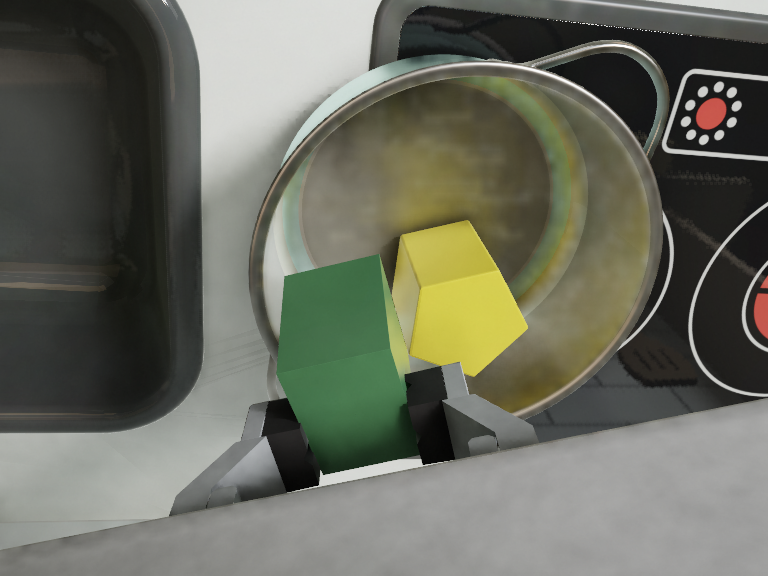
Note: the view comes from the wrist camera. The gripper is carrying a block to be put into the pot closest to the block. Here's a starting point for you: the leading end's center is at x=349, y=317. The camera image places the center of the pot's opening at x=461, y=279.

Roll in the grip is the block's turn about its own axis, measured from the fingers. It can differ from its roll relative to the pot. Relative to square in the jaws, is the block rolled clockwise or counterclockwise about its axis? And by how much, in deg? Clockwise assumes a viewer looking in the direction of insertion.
counterclockwise, 1 degree

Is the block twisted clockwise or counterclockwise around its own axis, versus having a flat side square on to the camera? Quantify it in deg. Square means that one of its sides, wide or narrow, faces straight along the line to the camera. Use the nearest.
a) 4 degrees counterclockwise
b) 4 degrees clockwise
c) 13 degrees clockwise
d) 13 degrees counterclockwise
d

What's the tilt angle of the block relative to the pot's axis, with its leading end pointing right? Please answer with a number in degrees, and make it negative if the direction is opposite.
+5

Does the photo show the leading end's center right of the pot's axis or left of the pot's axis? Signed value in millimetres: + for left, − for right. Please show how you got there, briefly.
Leading end at x=349, y=317, pot at x=461, y=279
Gap along the axis ≈ 4.4 mm
Pushed straight in, it lands at x=348, y=309
Its miss has a component of 117.2 px left
Scale that way ≈ 3.47 px/mm
Offset = 117.2 / 3.47 = 33.8 mm
=> +33.8

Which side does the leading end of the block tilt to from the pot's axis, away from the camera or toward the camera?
toward

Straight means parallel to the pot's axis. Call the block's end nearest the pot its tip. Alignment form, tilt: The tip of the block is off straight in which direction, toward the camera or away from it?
The tip is off straight by 6° toward the camera.

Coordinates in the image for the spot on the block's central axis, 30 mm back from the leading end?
x=353, y=393

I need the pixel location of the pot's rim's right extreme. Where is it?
x=652, y=216

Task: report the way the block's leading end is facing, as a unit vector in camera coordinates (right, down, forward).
[-0.07, -0.60, 0.80]

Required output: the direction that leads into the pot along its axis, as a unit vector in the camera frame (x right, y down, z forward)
[-0.13, -0.48, 0.87]

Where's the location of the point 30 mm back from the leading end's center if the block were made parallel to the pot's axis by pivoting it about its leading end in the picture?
x=360, y=381

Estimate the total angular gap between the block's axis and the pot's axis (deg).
8 degrees
